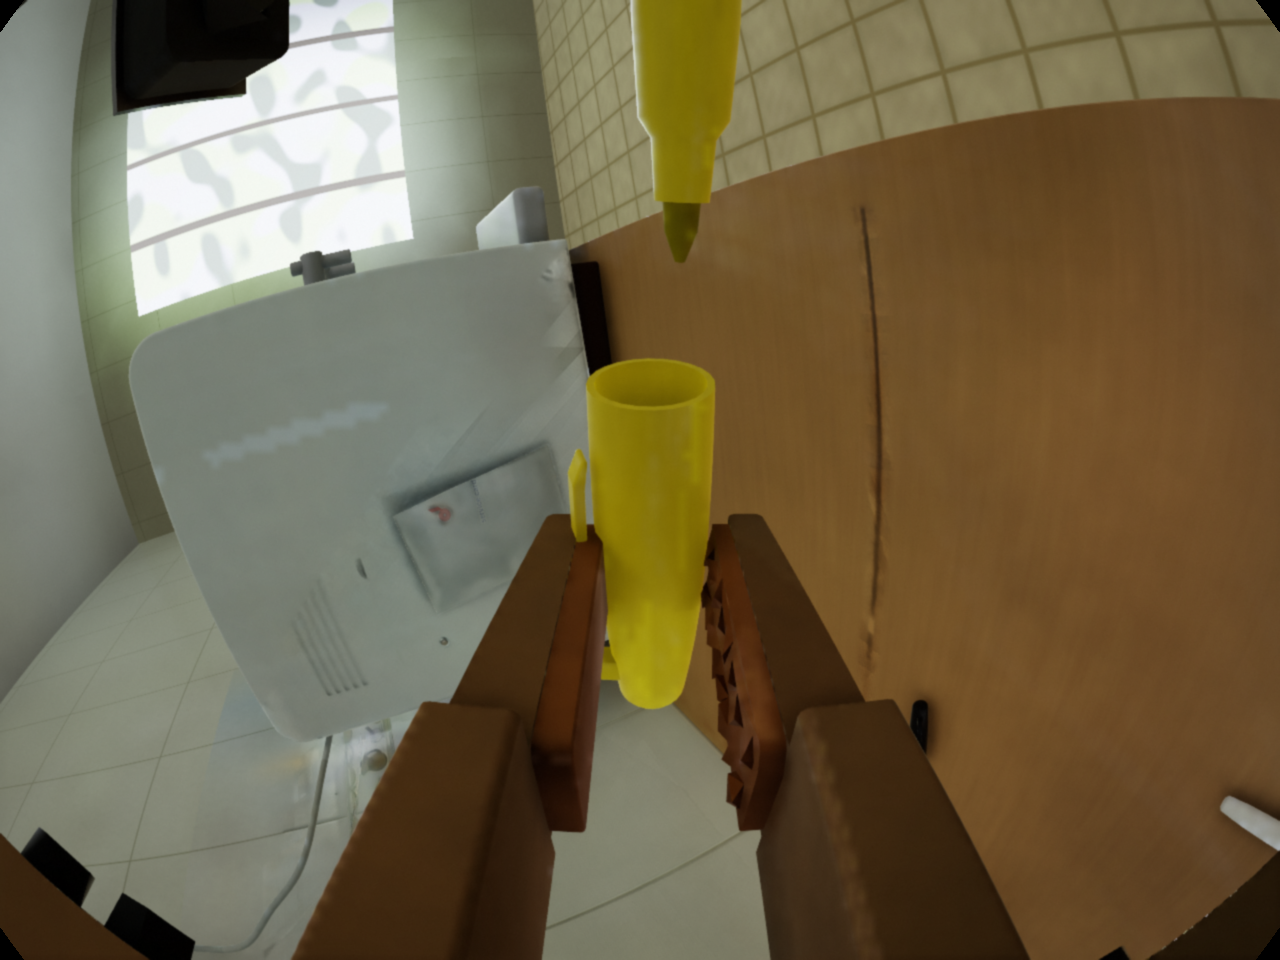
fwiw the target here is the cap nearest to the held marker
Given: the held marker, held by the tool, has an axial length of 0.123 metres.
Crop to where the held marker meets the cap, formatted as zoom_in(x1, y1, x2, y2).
zoom_in(390, 0, 990, 600)
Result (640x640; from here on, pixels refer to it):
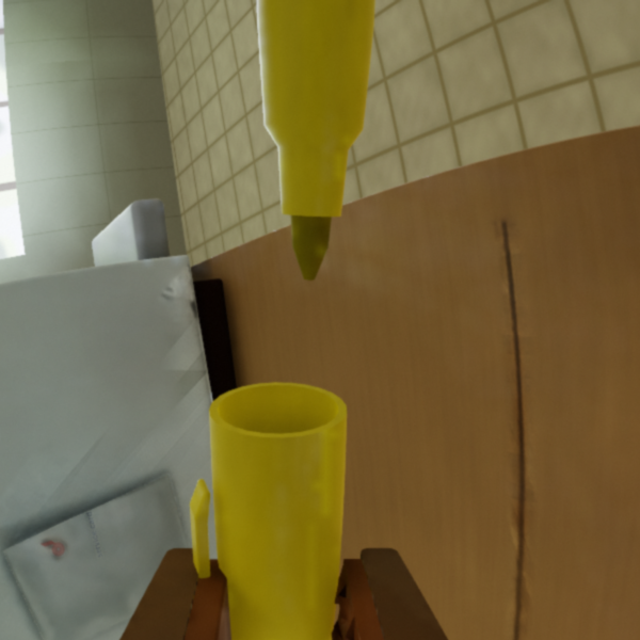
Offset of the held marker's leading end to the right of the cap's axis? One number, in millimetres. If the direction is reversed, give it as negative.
2.9
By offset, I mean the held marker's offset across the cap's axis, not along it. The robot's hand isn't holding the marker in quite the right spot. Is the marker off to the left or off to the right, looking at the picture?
It's off to the right.
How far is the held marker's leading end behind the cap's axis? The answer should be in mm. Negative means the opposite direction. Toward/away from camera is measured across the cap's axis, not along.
1.6
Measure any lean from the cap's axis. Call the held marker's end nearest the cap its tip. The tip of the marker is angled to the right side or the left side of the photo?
It is angled to the left side.
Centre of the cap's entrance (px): (278, 407)
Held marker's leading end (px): (309, 279)
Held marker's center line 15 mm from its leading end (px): (314, 115)
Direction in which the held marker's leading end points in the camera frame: [-0.01, 0.83, 0.55]
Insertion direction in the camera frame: [0.02, 0.83, 0.56]
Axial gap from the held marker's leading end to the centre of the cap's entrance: 12.1 mm
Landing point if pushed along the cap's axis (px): (307, 400)
